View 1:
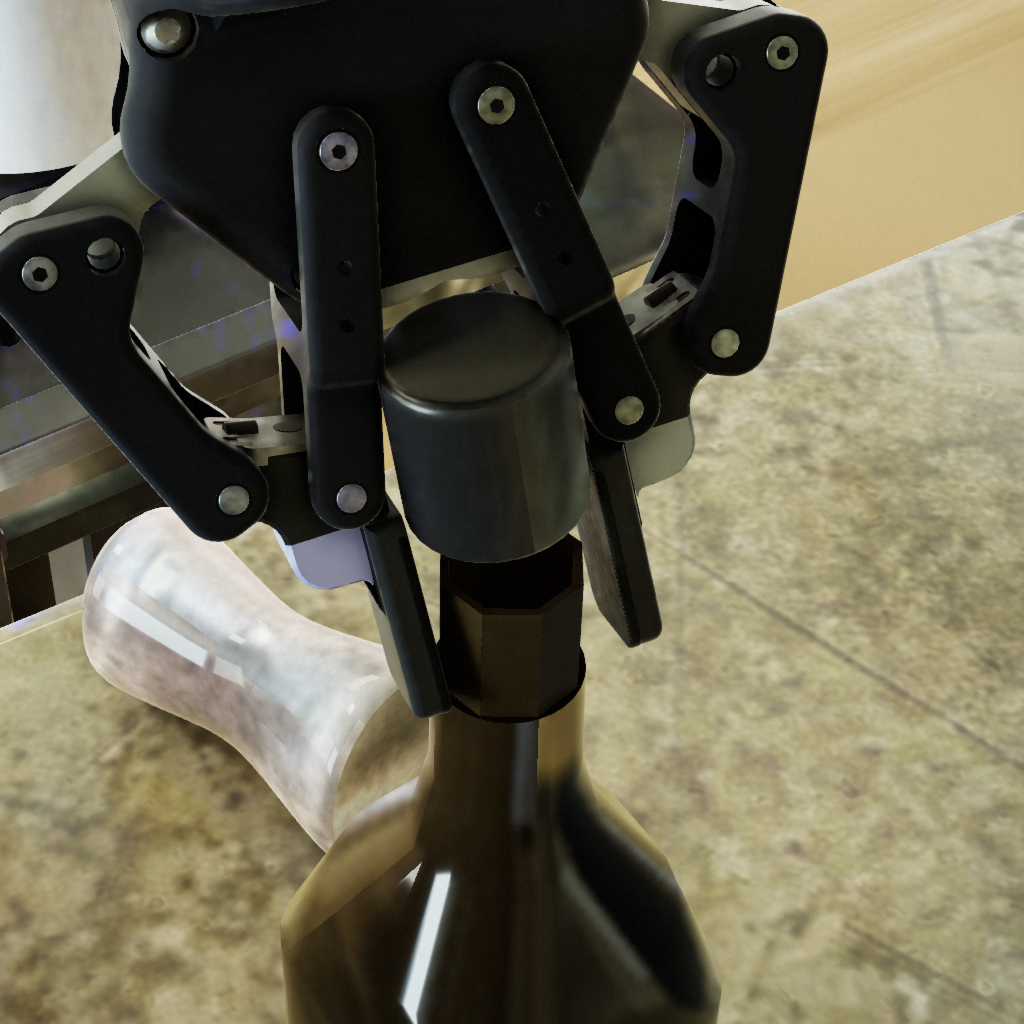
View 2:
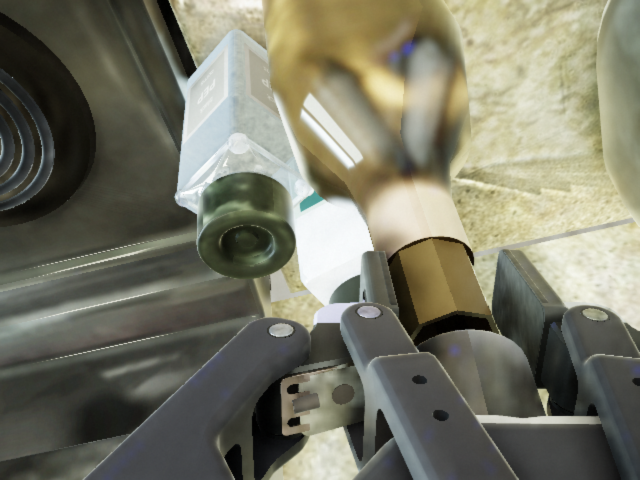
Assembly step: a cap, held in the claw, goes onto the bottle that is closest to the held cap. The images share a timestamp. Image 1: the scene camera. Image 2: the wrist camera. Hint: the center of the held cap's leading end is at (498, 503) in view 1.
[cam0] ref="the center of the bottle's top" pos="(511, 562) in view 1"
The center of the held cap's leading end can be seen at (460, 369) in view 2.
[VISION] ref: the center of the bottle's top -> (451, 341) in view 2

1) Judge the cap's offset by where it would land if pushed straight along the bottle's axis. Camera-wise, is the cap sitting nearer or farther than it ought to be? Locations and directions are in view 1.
farther
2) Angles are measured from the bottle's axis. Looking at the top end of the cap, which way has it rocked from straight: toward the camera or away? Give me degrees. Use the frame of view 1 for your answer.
Away from the camera, 2.5°
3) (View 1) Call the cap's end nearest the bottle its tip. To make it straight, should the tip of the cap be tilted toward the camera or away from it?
The tip should be tilted 2.5° away from the camera.
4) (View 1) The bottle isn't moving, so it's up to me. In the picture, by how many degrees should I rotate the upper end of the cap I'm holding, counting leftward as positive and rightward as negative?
-8.4°
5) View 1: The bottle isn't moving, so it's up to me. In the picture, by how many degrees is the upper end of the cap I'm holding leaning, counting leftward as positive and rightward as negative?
8.4°
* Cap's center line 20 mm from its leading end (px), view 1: (482, 410)
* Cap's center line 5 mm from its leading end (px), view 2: (464, 386)
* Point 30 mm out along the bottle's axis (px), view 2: (488, 451)
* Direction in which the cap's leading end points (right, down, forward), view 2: [0.01, -0.63, 0.77]
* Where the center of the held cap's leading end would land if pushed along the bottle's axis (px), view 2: (449, 333)
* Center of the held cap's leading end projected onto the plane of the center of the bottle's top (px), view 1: (497, 549)
